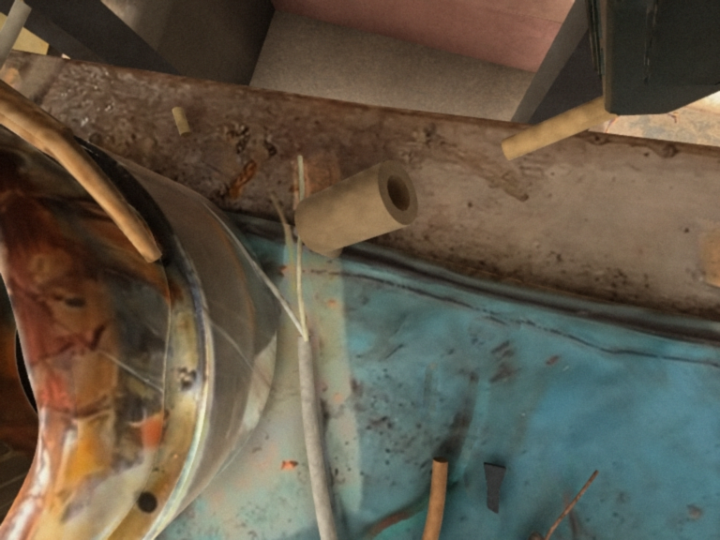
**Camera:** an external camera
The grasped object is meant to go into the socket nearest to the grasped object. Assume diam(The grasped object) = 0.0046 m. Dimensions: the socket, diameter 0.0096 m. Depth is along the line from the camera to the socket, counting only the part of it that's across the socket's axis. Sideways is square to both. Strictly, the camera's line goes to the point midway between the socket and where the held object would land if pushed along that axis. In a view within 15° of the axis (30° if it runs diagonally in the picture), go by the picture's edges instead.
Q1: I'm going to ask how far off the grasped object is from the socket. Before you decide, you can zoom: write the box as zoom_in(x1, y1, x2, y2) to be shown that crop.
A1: zoom_in(330, 0, 650, 320)
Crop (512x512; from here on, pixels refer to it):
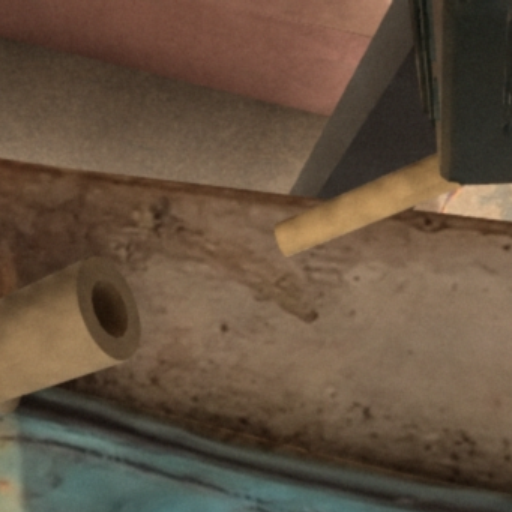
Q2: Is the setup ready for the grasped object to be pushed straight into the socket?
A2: Yes. It's lined up and straight, so slide it straight in.
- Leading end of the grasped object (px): [281, 240]
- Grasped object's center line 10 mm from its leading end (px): [363, 206]
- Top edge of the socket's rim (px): [99, 279]
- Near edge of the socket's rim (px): [95, 314]
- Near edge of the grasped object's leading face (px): [277, 242]
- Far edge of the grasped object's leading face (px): [286, 238]
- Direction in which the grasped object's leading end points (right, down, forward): [-0.75, 0.23, 0.62]
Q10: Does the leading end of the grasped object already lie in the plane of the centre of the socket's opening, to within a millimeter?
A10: No
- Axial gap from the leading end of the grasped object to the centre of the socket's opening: 27 mm
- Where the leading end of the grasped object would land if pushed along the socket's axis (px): [110, 308]
